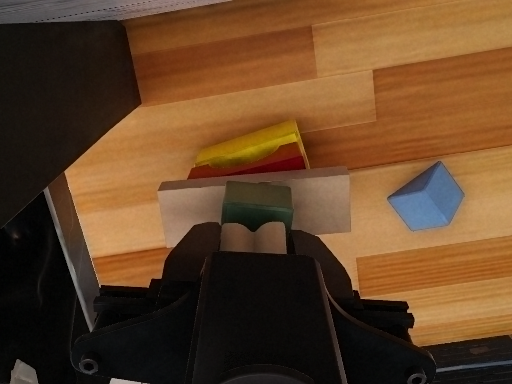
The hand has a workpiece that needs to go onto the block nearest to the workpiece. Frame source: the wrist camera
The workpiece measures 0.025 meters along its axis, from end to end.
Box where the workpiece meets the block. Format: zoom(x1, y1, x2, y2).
zoom(170, 150, 320, 300)
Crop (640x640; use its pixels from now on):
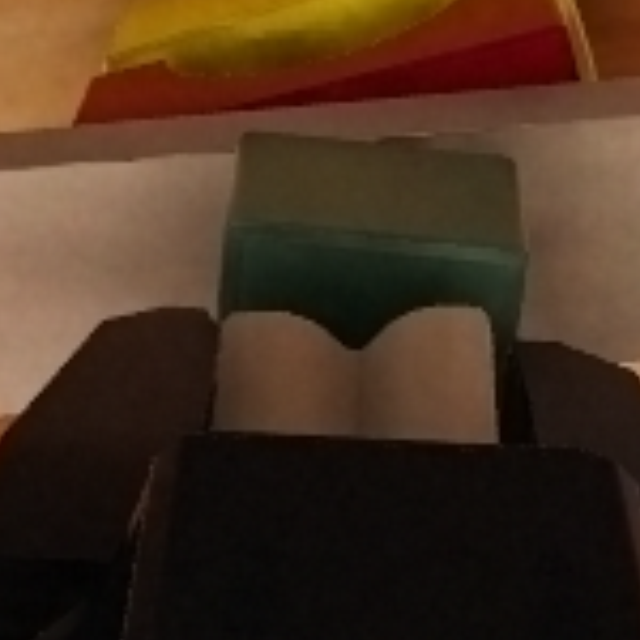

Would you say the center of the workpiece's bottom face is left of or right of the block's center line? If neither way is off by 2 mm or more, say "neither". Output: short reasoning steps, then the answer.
Leading end at (358, 403), block at (360, 375)
Gap along the axis ≈ 6.8 mm
Pushed straight on, it lands at (359, 371)
Its miss has a component of 1.4 px left
Scale that way ≈ 10.38 px/mm
Offset = 1.4 / 10.38 = 0.1 mm
=> neither

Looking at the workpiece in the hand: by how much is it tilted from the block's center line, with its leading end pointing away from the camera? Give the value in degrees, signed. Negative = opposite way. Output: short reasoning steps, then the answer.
If it were straight, the workpiece would be seen about 26° from end-on
It's seen about 43° from end-on
Its tail end leans 43 - 26 = 17° away from the camera, so its leading end points towards the camera
=> -17

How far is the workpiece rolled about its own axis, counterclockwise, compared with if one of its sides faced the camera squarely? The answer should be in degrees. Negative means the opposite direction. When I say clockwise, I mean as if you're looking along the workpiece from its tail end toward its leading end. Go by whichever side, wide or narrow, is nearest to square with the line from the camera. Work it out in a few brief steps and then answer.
Across its leading end, its midline runs from (228, 404) to (490, 402)
Square to the camera, that would run from (227, 400) to (489, 406)
So it's rolled about 2° counterclockwise
=> 2

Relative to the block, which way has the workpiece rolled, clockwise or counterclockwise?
Counterclockwise

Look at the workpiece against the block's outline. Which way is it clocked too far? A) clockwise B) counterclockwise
B

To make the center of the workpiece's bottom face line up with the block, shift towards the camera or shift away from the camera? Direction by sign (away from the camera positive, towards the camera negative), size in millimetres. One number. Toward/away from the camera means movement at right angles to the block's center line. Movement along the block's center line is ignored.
0.4

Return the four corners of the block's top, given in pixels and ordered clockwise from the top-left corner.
(225, 220), (529, 252), (488, 521), (198, 492)

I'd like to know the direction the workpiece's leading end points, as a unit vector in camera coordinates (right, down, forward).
[0.01, -0.60, 0.80]

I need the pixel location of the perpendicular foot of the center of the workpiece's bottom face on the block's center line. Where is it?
(360, 406)

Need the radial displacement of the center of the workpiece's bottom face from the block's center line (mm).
0.4 mm
